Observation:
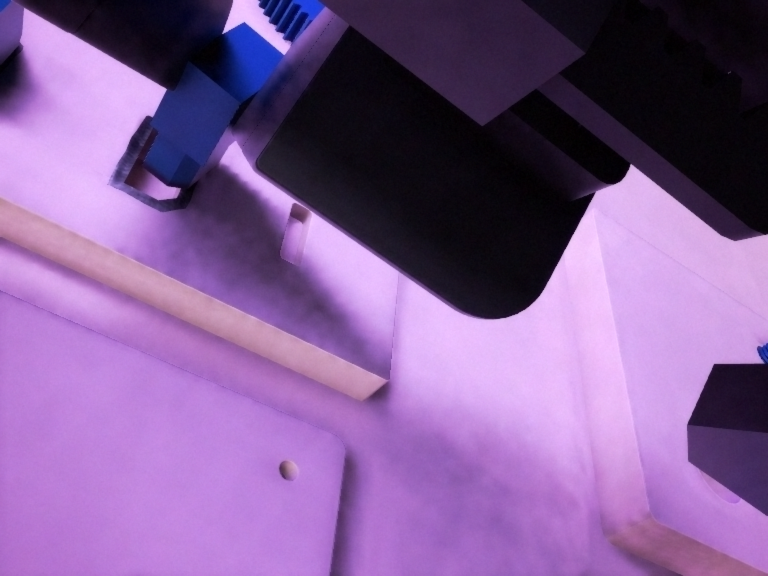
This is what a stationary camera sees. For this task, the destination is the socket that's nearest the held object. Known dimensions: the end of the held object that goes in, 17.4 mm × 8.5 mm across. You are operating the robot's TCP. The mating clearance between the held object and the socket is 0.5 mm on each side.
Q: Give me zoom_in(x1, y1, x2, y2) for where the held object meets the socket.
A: zoom_in(60, 0, 330, 270)
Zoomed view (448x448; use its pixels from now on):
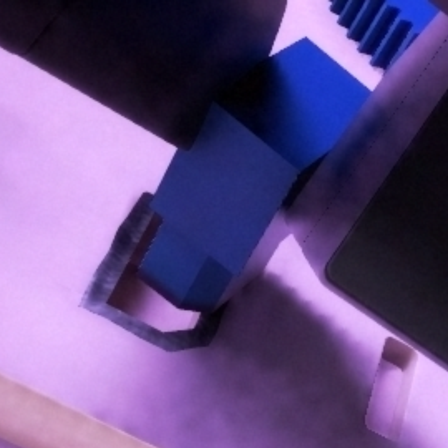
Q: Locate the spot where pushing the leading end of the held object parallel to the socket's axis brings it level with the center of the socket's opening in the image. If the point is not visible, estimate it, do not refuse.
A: x=199, y=282
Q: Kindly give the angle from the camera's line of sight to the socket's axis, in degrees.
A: 49°
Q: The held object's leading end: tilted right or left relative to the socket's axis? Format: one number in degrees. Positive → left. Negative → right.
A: -1
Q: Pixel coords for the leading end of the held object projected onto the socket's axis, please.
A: x=179, y=259
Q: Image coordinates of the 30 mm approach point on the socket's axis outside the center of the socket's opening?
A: x=282, y=75
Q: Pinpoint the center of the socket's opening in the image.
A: x=171, y=274
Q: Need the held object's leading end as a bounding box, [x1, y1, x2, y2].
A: [139, 215, 263, 313]
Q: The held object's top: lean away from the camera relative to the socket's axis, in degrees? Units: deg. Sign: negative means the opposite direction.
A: 0
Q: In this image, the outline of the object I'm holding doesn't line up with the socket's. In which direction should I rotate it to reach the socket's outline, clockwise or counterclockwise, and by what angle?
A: Counterclockwise, 17°.
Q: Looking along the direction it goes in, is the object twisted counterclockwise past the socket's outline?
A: No.
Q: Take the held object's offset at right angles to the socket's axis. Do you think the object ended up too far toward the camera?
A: No
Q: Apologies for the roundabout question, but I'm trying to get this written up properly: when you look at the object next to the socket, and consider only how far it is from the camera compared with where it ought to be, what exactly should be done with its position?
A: Move it closer to the camera
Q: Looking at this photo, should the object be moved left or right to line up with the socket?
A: It should be moved left.
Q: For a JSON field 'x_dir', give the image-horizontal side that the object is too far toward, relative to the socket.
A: right
